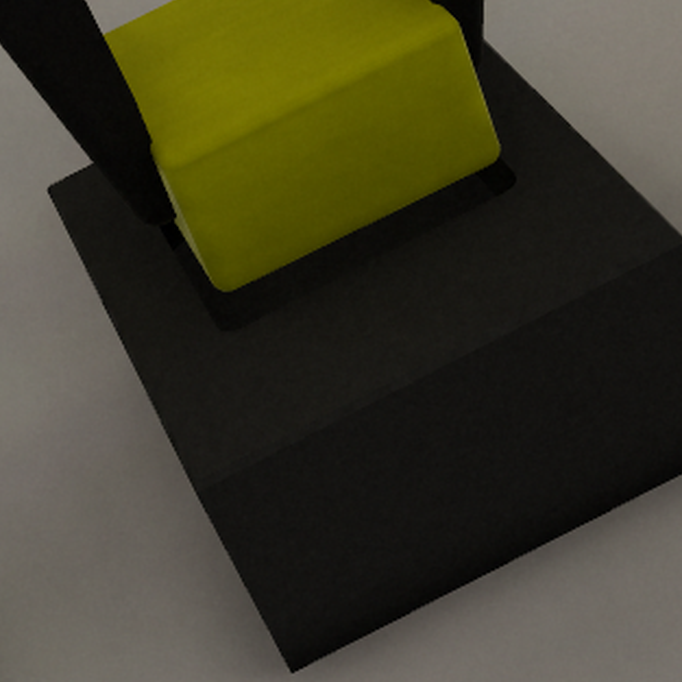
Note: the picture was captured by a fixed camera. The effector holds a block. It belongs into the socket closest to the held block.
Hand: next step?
Move the block 2.2 mm to the far side. Then push it straight in.

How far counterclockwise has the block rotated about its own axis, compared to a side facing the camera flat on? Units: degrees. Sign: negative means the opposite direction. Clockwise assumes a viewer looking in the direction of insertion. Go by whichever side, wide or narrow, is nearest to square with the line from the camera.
8
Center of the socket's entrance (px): (316, 183)
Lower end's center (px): (312, 162)
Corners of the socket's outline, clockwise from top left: (134, 184), (399, 47), (523, 182), (222, 337)
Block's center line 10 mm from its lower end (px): (278, 75)
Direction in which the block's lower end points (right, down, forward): [0.37, 0.76, 0.53]
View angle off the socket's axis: 57 deg
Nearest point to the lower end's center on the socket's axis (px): (303, 153)
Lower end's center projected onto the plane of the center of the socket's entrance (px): (326, 193)
